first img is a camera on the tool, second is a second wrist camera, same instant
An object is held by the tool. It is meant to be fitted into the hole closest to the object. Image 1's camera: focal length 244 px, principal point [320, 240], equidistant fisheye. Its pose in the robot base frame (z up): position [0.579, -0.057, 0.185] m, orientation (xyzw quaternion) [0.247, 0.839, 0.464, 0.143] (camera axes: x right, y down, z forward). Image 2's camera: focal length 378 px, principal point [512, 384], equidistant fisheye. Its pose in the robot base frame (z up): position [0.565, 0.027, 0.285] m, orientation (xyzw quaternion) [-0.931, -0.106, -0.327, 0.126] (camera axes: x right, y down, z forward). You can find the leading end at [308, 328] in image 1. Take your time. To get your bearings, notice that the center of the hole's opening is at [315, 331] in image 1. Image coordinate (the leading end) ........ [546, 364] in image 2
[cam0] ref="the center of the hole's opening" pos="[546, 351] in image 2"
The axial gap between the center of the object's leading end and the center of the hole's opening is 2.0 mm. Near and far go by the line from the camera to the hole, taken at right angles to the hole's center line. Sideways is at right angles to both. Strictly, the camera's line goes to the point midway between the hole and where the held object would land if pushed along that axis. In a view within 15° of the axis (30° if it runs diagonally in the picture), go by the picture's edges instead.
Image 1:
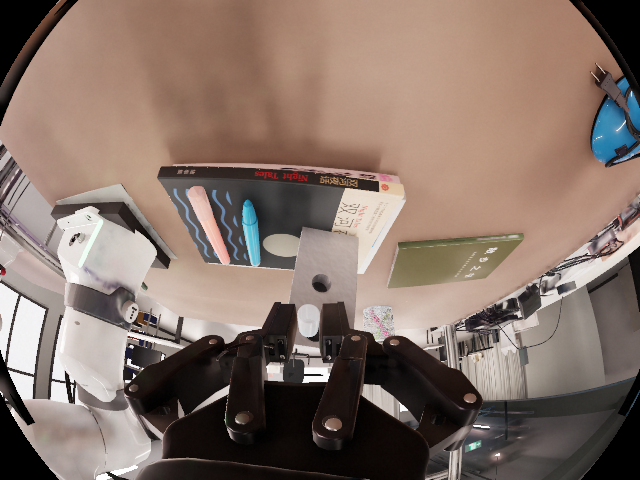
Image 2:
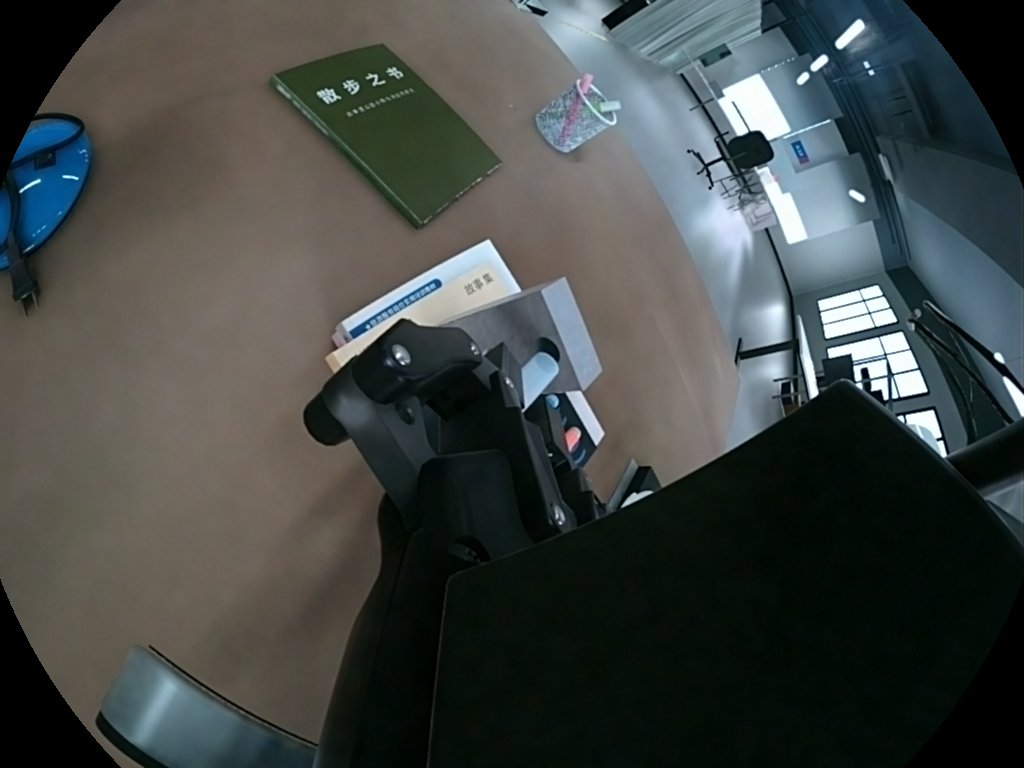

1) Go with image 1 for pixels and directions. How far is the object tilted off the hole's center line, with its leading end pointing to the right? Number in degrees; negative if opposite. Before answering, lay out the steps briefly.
Leading end at [308, 328]
30 mm back along its center line: [308, 315]
If it were straight, that would be at [314, 319]
The difference has a component of 5.5 px to the left
At about 1.45 px/mm, that's 5.5 / 1.45 = 3.8 mm
Its tail end leans asin(3.8 / 30) = 7° that way, so its leading end points to the right
=> 7
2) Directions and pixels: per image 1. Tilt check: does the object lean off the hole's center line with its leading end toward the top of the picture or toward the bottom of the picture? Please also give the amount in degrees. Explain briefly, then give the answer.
Leading end at [308, 328]
30 mm back along its center line: [308, 315]
If it were straight, that would be at [314, 319]
The difference has a component of 4.7 px toward the top of the picture
At about 1.39 px/mm, that's 4.7 / 1.39 = 3.4 mm
Its tail end leans asin(3.4 / 30) = 7° that way, so its leading end points toward the bottom of the picture
=> 7 deg down
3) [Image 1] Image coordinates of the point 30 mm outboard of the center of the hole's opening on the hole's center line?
[322, 323]
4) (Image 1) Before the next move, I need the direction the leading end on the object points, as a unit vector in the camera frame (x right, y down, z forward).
[-0.04, 0.62, 0.78]
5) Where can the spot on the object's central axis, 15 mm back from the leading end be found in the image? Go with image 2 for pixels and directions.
[530, 381]
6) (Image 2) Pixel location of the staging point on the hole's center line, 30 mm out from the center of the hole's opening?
[511, 379]
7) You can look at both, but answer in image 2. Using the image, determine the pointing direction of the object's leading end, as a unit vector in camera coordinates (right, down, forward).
[0.61, -0.62, 0.50]
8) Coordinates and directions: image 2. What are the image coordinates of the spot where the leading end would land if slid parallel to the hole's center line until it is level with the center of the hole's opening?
[548, 362]
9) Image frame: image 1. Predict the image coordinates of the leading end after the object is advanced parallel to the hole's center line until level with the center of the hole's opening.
[308, 328]
